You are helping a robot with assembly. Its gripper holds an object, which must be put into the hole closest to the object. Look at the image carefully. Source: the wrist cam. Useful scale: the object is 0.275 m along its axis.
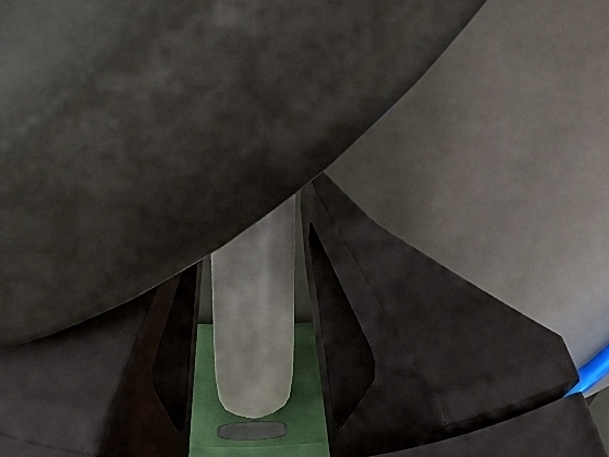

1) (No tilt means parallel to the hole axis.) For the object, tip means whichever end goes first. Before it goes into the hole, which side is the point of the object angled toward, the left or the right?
It's angled toward the right.
